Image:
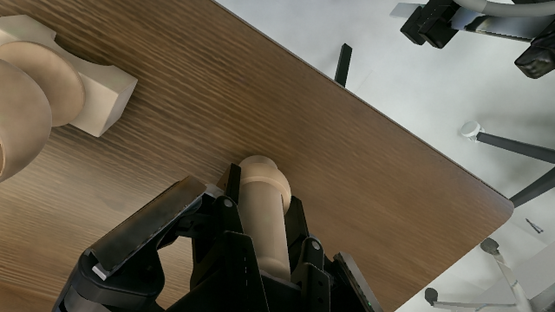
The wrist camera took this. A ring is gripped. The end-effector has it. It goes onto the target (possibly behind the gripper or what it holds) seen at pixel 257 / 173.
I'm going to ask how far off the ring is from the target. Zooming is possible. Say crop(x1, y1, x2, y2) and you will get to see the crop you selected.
crop(210, 120, 310, 220)
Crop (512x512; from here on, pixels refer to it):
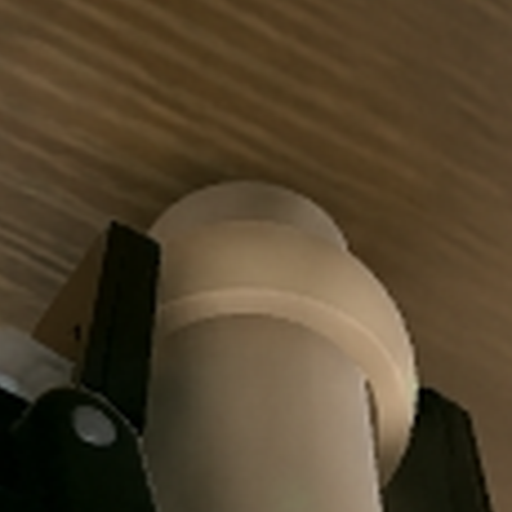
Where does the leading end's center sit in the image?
[245, 350]
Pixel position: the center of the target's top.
[244, 274]
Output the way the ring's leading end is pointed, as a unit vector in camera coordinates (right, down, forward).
[-0.05, -0.49, 0.87]
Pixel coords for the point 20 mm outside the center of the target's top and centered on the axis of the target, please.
[245, 358]
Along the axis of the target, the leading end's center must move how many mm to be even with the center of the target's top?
15.5 mm
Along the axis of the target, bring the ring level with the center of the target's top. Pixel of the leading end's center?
[245, 285]
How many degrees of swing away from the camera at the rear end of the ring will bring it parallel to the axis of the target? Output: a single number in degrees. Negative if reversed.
-0.5
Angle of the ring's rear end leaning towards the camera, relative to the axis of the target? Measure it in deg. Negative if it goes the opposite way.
-0.5
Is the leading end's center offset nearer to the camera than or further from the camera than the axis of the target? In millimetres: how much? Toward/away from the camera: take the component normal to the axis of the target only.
further, 1.9 mm
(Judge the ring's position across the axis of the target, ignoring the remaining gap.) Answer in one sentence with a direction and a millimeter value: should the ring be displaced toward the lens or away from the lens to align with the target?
It should be displaced 1.9 mm toward the lens.
